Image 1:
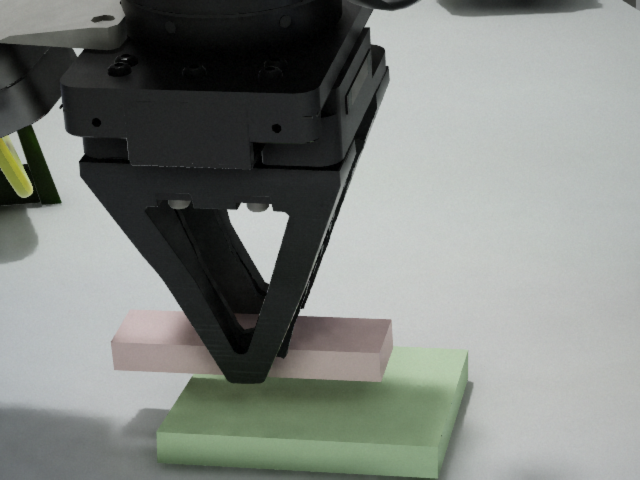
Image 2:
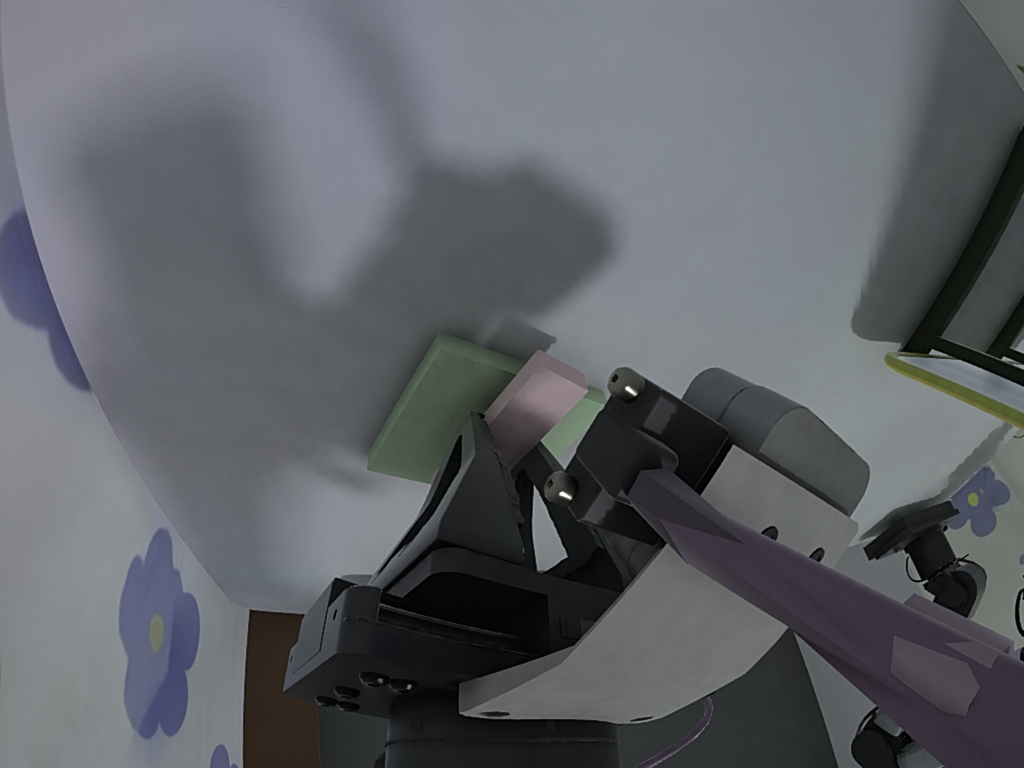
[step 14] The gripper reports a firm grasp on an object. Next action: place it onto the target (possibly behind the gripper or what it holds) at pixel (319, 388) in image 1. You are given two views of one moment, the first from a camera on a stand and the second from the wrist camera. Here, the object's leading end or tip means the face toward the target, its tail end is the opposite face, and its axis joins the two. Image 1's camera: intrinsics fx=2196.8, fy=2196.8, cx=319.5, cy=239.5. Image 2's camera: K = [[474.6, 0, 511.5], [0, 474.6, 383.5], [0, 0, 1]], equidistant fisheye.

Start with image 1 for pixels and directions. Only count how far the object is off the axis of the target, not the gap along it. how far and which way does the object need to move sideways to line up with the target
18 mm right
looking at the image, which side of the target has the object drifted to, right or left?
left
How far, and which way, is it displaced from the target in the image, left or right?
18 mm left
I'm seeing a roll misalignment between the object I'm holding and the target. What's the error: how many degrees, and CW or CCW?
2.2° CW
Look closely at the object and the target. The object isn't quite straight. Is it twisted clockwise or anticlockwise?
clockwise
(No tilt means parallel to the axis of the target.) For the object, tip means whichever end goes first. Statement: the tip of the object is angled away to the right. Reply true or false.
true
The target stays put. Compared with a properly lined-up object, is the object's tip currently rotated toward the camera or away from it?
The tip is rotated 8.8° away from the camera.
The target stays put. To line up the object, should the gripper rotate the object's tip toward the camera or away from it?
Rotate the tip 8.8° toward the camera.
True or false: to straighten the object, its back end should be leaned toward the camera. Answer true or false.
false
